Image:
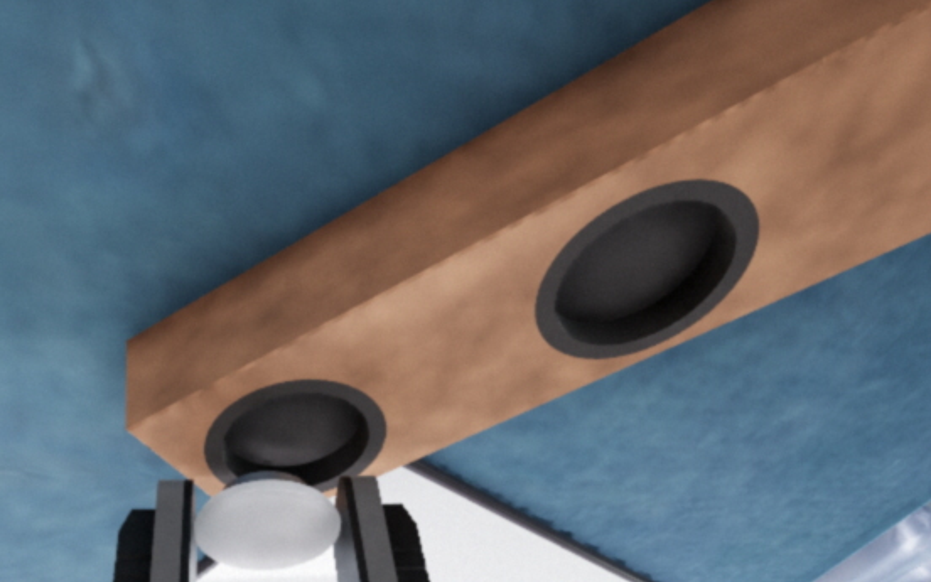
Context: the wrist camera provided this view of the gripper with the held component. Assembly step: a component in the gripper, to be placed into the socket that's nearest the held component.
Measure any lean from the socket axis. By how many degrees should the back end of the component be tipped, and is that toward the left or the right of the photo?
4°, toward the right.

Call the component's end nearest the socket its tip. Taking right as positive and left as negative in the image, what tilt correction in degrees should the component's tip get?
-4°

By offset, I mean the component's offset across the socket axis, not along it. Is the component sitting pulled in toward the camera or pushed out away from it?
Pulled in toward the camera, 1.2 mm.

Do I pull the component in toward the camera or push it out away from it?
Push it out away from the camera, 1.2 mm.

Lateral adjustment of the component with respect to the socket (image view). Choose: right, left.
Right
